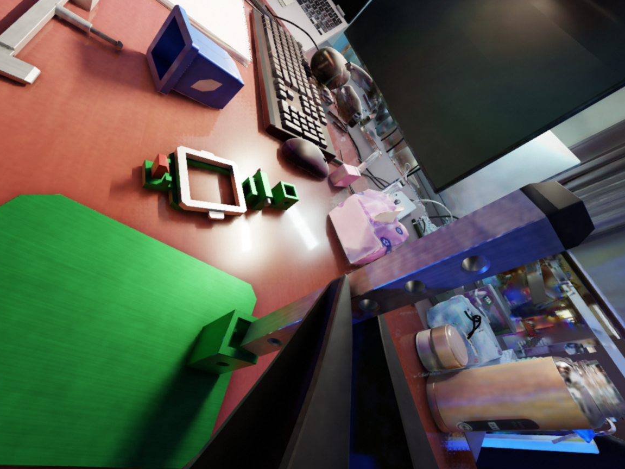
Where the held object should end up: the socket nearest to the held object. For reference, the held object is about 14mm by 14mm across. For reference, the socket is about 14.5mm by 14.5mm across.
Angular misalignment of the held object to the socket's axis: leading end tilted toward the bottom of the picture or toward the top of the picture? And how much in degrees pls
1 degree down
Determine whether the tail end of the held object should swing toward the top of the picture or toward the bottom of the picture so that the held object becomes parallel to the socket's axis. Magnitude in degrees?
1 degree down
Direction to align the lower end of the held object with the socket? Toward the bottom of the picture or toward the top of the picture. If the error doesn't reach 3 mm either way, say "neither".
Up
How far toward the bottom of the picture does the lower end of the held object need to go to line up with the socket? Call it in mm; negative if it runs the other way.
-4
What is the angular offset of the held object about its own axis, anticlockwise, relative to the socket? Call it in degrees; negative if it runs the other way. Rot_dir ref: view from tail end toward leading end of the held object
-9
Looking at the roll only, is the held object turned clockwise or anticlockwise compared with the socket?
Clockwise
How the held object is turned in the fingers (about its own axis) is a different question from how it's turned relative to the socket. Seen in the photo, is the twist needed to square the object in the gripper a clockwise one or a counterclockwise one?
It's a counterclockwise twist.
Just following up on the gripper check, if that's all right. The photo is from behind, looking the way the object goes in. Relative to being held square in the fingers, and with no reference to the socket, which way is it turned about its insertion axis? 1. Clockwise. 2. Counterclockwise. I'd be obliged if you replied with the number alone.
1
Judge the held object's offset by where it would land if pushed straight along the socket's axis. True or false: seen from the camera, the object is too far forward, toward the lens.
False
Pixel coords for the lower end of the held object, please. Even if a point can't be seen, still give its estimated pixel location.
(253, 340)
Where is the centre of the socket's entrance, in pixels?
(245, 336)
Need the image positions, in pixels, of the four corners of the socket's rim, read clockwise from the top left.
(238, 318), (260, 326), (252, 354), (227, 346)
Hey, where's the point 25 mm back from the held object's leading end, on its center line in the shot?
(277, 329)
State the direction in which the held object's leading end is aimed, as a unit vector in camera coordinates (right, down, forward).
[-0.72, 0.49, 0.49]
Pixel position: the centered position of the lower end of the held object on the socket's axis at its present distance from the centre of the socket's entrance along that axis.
(246, 335)
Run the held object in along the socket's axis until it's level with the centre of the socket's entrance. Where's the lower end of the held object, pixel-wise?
(252, 340)
